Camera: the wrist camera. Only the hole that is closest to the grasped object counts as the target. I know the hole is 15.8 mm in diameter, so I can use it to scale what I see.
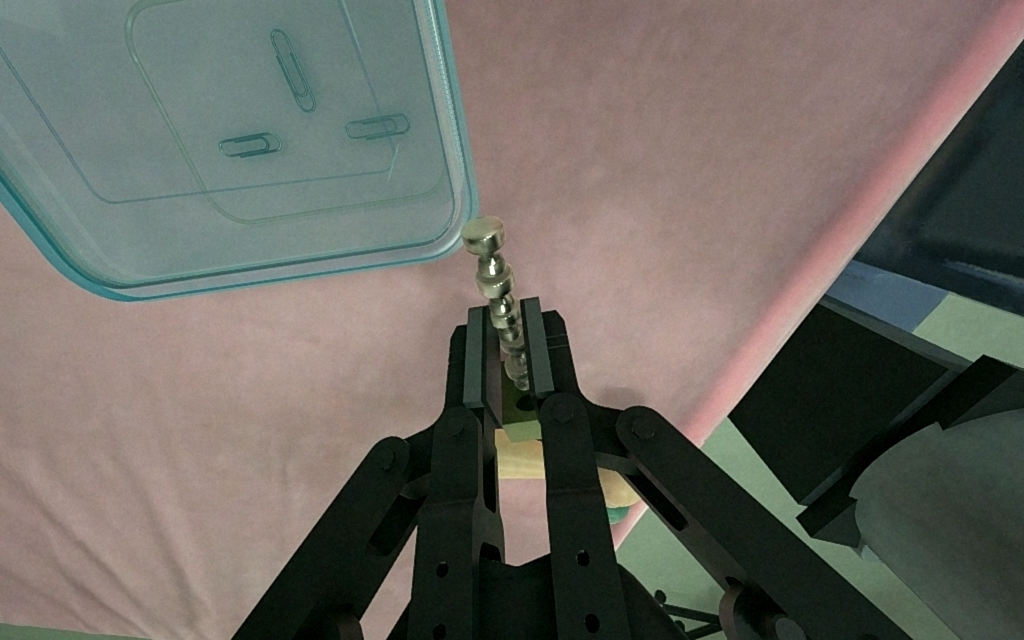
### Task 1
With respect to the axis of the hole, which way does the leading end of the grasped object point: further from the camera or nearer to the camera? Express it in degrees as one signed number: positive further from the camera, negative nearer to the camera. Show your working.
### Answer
Leading end at (525, 383)
50 mm back along its center line: (503, 305)
If it were straight, that would be at (513, 330)
The difference has a component of 28.8 px further from the camera
At about 2.47 px/mm, that's 28.8 / 2.47 = 11.7 mm
Its rear end leans asin(11.7 / 50) = 14° that way, so its leading end points nearer to the camera
Final answer: -14
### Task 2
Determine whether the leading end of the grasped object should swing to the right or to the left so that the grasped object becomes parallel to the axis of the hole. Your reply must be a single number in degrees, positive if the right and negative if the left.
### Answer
-2
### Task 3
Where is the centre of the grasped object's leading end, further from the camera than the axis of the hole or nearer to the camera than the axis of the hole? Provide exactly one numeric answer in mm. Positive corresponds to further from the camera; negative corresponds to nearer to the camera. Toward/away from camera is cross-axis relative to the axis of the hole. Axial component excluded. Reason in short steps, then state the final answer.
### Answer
Leading end at (525, 383), hole at (527, 394)
Gap along the axis ≈ 5.2 mm
Pushed straight in, it lands at (526, 387)
Its miss has a component of 7.5 px further from the camera
Scale that way ≈ 2.05 px/mm
Offset = 7.5 / 2.05 = 3.7 mm
Final answer: +3.7
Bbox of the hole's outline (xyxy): [510, 378, 544, 411]
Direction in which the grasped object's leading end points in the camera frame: [0.19, 0.68, 0.70]
